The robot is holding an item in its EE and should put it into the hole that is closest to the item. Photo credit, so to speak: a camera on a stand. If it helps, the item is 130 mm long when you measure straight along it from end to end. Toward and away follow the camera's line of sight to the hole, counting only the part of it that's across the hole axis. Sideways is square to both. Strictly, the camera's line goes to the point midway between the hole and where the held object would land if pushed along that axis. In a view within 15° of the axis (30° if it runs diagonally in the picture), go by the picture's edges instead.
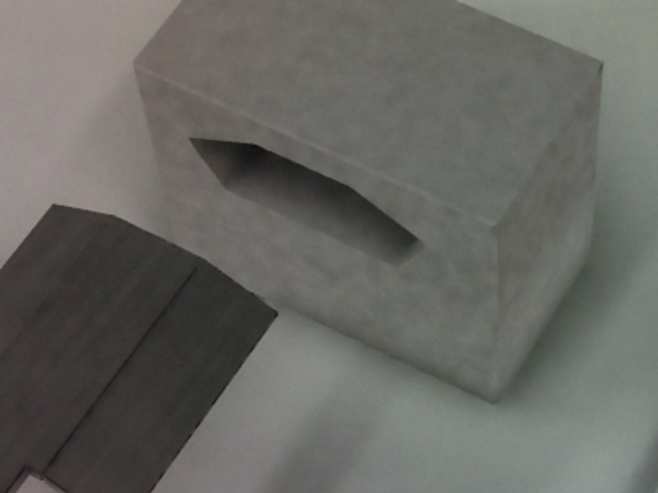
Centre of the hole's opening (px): (306, 197)
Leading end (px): (166, 262)

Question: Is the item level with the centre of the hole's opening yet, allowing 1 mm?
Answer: No
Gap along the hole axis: 22 mm
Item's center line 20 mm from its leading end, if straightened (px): (85, 370)
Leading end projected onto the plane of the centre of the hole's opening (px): (249, 150)
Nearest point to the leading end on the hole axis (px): (225, 310)

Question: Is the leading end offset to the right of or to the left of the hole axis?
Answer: Left

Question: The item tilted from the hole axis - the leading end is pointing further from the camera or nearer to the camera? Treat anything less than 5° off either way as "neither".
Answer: neither

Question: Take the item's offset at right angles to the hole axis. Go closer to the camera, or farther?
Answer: Farther.

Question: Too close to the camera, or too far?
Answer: Too close.
